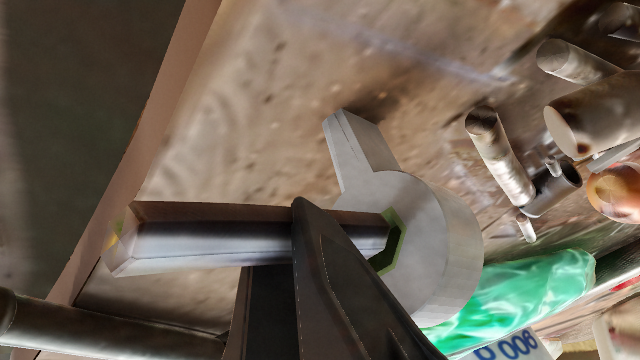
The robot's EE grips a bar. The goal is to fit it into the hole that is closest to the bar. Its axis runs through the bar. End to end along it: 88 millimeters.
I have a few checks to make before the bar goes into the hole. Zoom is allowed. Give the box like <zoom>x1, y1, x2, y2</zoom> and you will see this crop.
<zoom>240, 120, 480, 360</zoom>
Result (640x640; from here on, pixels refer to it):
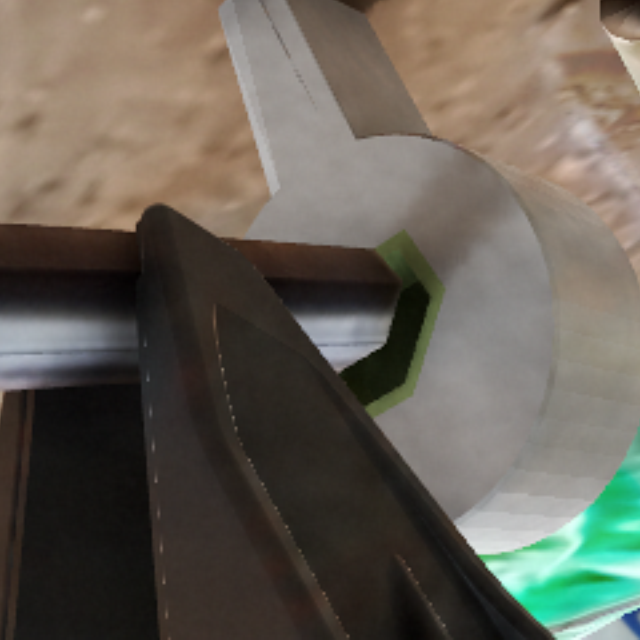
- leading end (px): (361, 310)
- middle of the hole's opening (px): (369, 334)
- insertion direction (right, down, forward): [0.66, 0.21, 0.73]
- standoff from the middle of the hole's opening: 0.0022 m
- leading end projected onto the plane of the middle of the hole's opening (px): (372, 313)
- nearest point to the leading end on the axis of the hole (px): (358, 332)
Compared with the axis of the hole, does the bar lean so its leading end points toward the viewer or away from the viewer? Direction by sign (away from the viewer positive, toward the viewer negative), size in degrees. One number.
6.5
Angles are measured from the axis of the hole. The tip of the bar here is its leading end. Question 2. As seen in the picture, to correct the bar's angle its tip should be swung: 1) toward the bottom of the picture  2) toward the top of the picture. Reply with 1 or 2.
1
